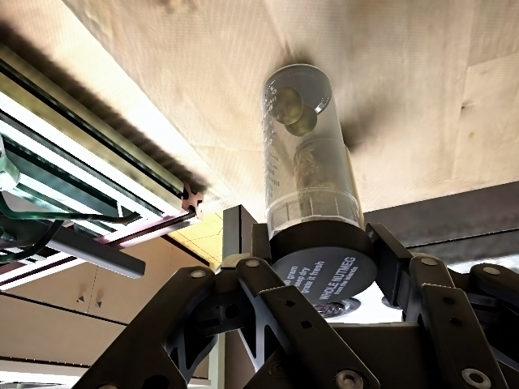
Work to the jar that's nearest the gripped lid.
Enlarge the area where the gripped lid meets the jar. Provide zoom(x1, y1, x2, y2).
zoom(220, 180, 410, 370)
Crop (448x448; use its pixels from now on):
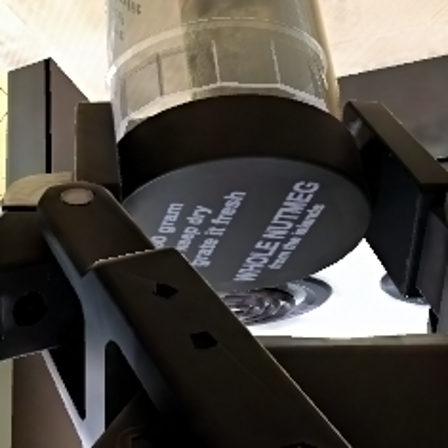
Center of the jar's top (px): (222, 134)
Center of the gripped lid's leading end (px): (230, 172)
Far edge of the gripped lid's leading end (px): (238, 235)
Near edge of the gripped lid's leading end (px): (219, 94)
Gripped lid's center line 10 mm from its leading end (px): (236, 217)
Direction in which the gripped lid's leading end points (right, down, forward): [0.00, -0.73, 0.69]
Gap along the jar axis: 8.3 mm
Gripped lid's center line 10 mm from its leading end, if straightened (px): (236, 221)
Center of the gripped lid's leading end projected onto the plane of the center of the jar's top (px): (224, 135)
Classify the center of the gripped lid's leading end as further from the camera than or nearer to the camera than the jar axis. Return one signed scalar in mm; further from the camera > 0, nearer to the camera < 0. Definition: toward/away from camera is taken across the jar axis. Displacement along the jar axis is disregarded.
0.4
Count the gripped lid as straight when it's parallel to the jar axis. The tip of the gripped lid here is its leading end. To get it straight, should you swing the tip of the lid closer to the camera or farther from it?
closer
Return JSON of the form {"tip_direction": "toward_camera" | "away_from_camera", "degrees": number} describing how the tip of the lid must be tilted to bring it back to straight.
{"tip_direction": "toward_camera", "degrees": 11}
